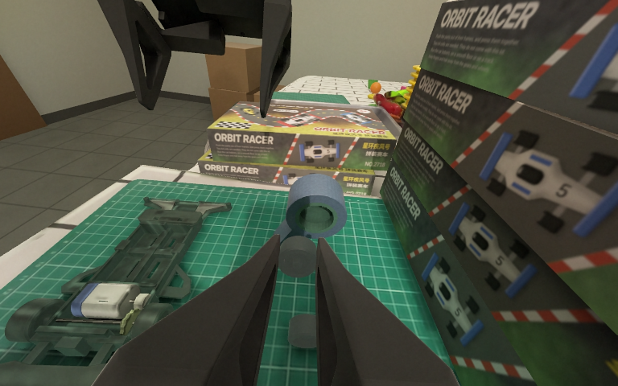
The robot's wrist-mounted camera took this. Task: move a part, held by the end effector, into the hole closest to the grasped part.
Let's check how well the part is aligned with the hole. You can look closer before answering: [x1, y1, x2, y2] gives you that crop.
[260, 170, 400, 310]
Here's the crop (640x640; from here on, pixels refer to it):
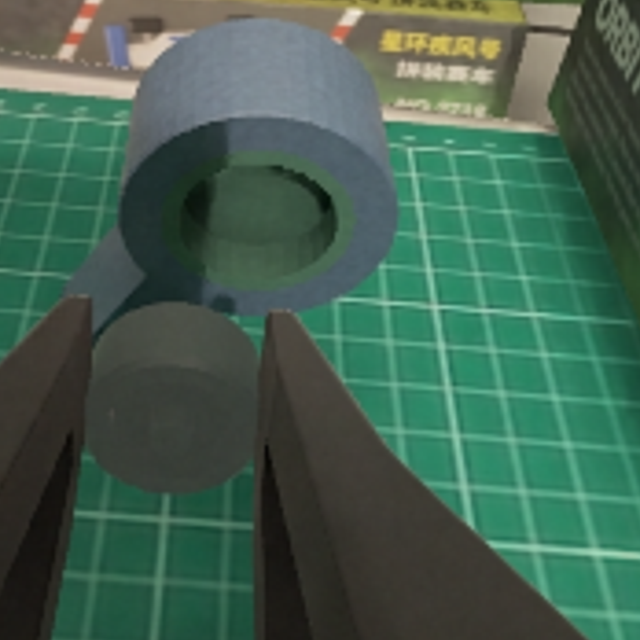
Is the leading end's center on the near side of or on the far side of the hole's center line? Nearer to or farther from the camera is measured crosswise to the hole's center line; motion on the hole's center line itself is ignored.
near side
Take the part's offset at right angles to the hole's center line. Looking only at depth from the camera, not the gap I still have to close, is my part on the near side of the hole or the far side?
It's on the near side.
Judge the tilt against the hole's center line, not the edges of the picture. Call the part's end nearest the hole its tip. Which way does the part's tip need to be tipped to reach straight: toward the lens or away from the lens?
Toward the lens, by 11°.
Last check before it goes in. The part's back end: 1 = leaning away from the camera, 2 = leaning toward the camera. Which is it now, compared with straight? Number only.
2
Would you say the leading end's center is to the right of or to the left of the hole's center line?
left
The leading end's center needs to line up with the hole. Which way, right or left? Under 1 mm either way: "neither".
right
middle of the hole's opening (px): (257, 224)
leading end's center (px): (176, 367)
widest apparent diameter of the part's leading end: 171 px
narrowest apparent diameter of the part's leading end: 133 px
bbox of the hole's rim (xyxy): [178, 164, 337, 279]
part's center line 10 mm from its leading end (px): (171, 426)
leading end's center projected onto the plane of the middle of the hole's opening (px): (187, 206)
